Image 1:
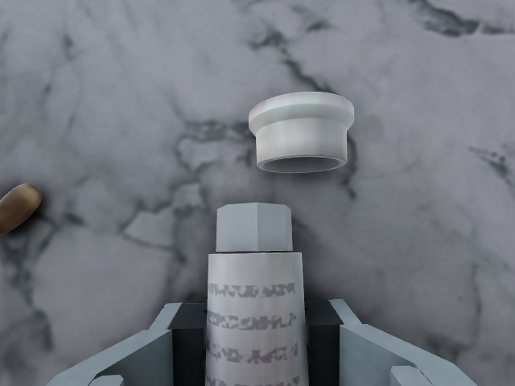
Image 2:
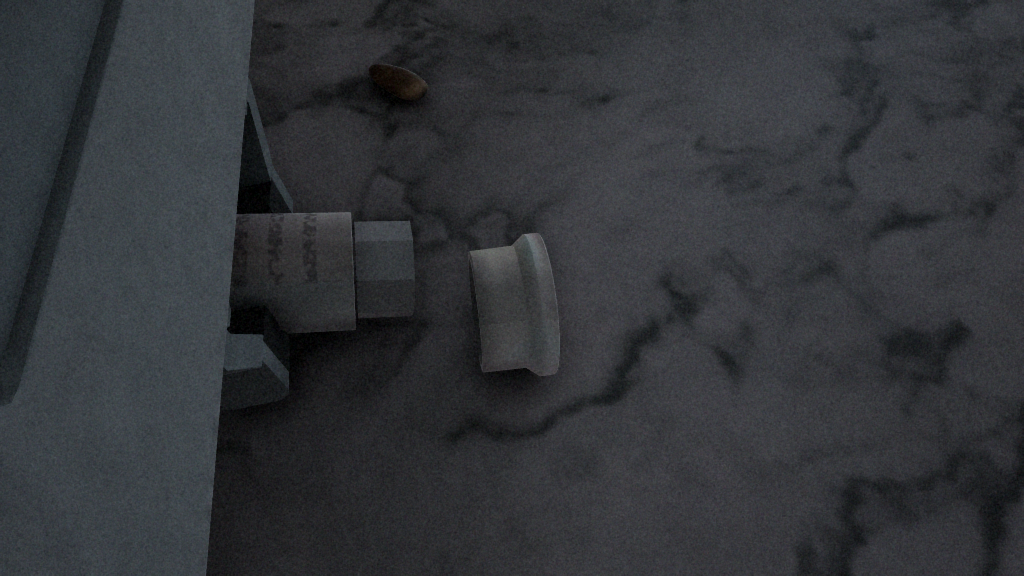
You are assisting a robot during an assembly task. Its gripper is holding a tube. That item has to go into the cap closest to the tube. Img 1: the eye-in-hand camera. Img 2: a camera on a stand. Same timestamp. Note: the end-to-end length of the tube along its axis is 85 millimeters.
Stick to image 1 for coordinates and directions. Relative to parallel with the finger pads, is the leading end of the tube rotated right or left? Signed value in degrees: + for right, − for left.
0
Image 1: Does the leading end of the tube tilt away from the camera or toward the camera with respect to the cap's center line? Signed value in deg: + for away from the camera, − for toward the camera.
8
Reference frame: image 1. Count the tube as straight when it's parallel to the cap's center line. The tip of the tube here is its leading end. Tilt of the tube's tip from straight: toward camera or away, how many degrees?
Away, 8°
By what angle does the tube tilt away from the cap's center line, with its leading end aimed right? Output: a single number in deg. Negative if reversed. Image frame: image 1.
-1
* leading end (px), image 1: x=254, y=209
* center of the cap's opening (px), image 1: x=300, y=165
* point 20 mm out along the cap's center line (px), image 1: x=302, y=227
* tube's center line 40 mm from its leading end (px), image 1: x=256, y=345
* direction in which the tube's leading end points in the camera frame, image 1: [-0.02, -0.97, 0.23]
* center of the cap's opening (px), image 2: x=475, y=311
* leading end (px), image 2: x=411, y=269
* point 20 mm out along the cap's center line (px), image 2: x=390, y=321
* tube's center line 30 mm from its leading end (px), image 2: x=284, y=273
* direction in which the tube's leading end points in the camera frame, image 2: [0.97, -0.04, 0.22]
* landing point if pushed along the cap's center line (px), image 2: x=467, y=262
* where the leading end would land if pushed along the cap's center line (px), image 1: x=254, y=166
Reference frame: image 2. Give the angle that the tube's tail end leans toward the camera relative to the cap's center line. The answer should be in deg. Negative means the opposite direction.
7
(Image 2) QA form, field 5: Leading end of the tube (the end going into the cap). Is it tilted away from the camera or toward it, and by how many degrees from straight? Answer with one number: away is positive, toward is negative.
7°
